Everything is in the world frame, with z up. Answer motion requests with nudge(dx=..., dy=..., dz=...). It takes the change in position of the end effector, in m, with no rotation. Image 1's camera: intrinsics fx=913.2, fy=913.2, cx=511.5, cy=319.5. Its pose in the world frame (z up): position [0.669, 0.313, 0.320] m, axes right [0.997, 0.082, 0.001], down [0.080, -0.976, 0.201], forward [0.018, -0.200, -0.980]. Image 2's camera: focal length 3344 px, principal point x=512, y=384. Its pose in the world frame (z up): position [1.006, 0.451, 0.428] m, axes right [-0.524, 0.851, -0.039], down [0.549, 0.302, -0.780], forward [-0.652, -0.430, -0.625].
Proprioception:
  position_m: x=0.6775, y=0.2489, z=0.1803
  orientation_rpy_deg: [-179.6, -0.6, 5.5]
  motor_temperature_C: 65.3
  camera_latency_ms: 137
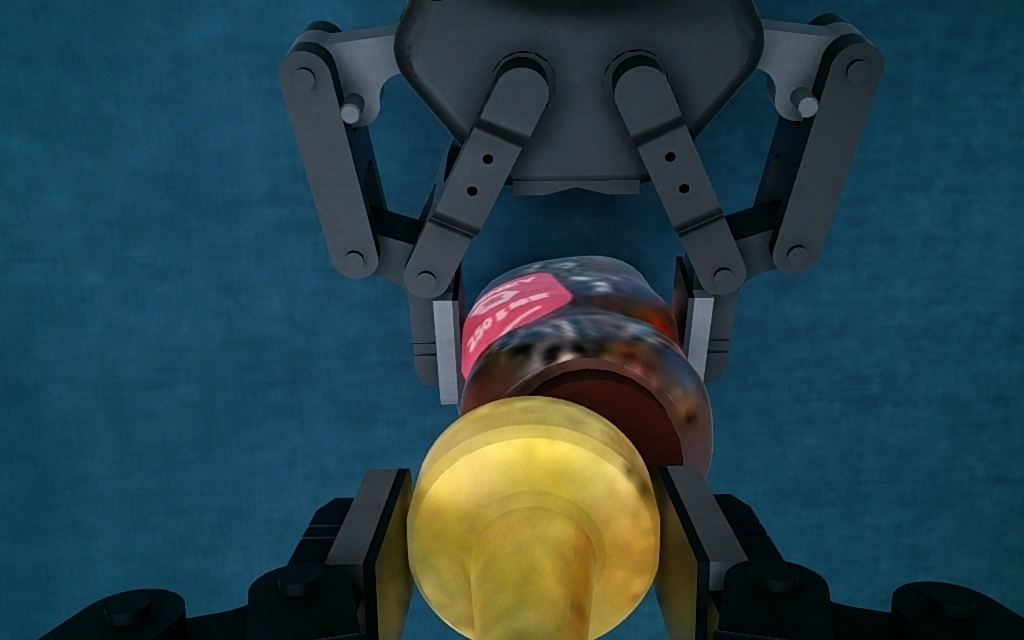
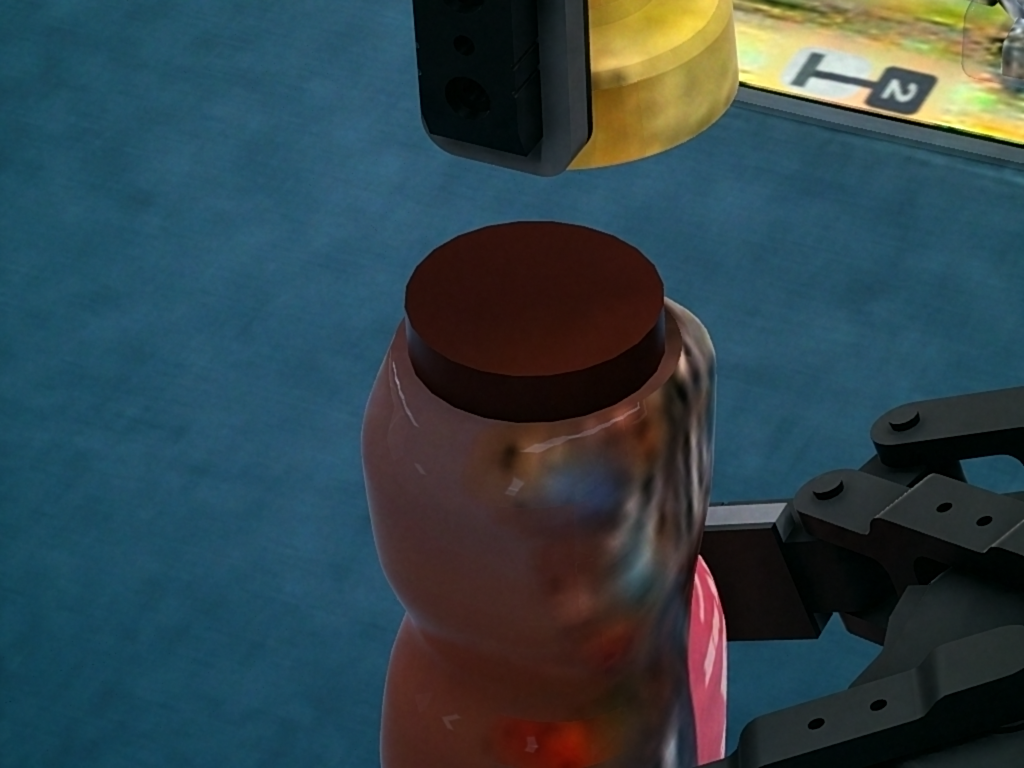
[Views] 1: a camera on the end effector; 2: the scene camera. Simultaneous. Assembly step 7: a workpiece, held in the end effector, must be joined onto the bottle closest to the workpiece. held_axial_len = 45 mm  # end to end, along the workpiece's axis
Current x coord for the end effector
0.6775
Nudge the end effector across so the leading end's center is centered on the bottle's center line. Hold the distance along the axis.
nudge(dx=0.0133, dy=-0.0018, dz=0.0000)
